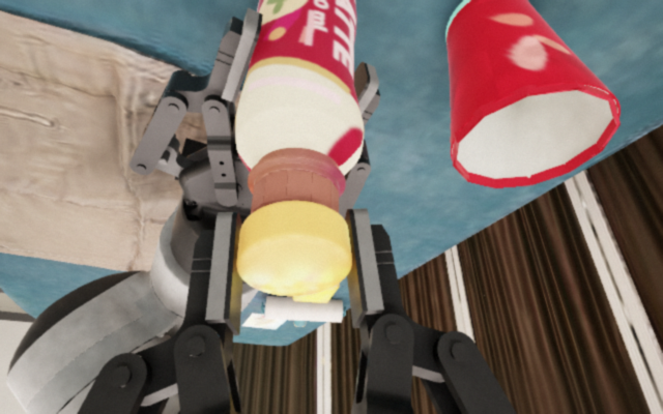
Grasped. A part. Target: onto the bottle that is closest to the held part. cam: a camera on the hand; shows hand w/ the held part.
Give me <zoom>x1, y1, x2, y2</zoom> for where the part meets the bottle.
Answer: <zoom>200, 100, 400, 300</zoom>
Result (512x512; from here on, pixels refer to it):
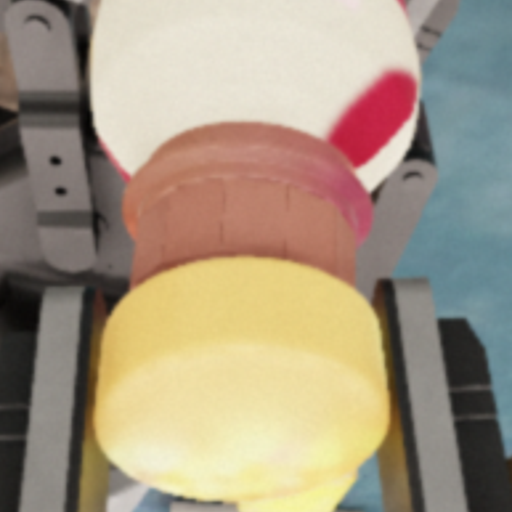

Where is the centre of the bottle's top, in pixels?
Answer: [241, 313]

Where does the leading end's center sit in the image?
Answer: [245, 336]

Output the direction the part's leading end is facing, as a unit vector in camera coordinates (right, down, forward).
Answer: [-0.08, -0.77, 0.64]

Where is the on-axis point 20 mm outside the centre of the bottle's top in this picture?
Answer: [232, 442]

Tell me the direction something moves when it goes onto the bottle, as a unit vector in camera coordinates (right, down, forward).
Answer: [0.01, -0.86, 0.51]

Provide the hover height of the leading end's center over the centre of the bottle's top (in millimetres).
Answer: 5.2

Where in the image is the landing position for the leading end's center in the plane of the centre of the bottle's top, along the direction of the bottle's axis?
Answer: [247, 304]

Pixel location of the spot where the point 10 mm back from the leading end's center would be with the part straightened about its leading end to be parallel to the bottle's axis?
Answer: [240, 401]

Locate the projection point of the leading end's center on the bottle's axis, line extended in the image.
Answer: [239, 344]

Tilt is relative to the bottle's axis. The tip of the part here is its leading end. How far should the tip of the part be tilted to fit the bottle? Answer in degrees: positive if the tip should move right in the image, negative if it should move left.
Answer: +5°

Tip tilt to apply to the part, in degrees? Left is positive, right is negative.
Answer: -5°

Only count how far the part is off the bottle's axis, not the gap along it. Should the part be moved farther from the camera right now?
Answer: Yes

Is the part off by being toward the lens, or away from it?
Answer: Toward the lens, 2.9 mm.

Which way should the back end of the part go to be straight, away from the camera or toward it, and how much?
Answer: Away from the camera, 10 degrees.

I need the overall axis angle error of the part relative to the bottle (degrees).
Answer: 11
